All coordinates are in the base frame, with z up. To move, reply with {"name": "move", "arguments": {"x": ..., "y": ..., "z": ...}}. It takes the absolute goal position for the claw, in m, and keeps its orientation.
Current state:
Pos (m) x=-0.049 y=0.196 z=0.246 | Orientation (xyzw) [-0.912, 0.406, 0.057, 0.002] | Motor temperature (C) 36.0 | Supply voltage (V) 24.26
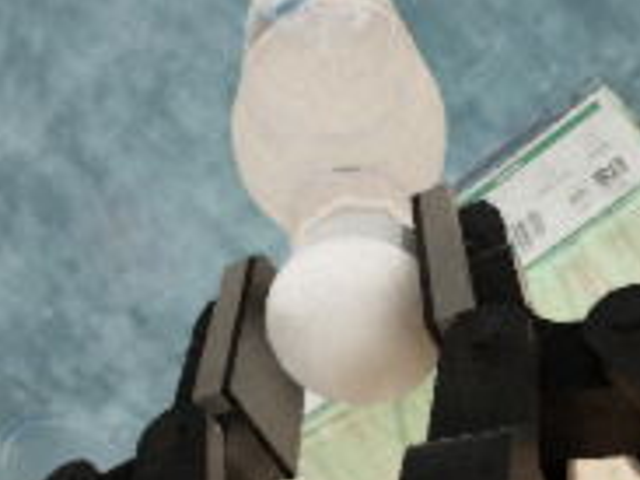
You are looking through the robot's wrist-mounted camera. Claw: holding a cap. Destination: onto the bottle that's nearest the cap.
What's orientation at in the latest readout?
[-0.912, 0.406, 0.057, 0.002]
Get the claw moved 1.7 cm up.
{"name": "move", "arguments": {"x": -0.049, "y": 0.196, "z": 0.263}}
